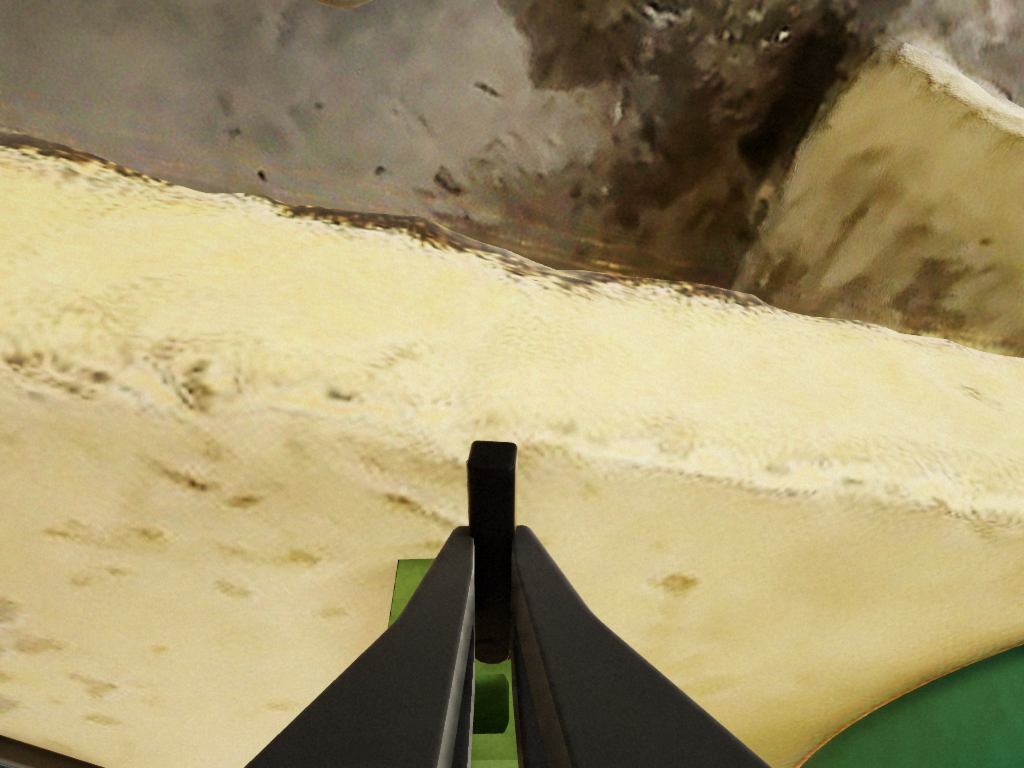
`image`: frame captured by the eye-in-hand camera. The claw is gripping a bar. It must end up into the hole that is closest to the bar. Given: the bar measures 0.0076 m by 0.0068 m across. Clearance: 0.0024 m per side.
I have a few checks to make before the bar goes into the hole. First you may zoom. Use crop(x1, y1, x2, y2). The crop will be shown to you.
crop(330, 458, 640, 768)
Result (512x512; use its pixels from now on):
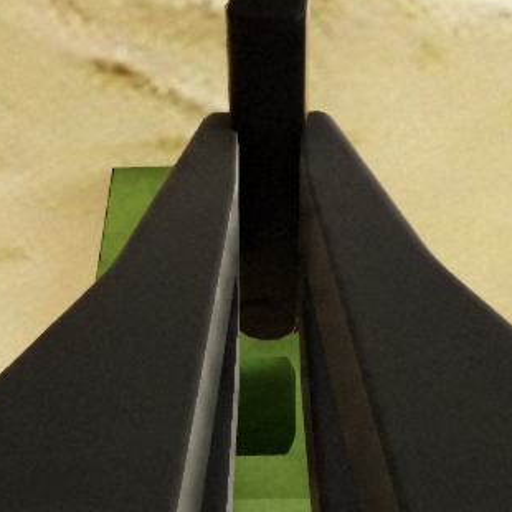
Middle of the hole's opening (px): (243, 405)
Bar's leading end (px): (271, 315)
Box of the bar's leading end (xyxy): [238, 287, 304, 344]
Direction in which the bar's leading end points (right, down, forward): [-0.01, 0.83, 0.56]
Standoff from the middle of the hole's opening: 16 mm
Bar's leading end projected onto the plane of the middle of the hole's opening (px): (280, 382)
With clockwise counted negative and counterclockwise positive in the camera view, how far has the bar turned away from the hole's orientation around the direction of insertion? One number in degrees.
-5°
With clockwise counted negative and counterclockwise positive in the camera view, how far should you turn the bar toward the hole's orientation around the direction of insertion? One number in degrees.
+5°
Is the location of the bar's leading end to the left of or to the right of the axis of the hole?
Right
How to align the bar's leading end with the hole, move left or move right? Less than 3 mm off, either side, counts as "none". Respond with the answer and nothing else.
Left
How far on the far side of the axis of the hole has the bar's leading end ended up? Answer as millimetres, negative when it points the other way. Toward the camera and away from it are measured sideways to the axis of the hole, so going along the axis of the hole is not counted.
2
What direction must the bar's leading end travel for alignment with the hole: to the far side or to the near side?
Near side
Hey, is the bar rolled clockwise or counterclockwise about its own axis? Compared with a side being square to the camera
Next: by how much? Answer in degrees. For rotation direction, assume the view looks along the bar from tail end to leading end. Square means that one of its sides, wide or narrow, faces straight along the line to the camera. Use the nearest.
Clockwise, 7°
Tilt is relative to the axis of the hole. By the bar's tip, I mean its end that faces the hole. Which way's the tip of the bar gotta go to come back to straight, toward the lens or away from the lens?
Away
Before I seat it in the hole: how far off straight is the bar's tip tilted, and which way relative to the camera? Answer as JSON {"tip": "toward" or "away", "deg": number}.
{"tip": "toward", "deg": 5}
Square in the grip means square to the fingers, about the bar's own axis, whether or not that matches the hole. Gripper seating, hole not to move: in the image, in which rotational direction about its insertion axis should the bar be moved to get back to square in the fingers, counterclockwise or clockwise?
Counterclockwise
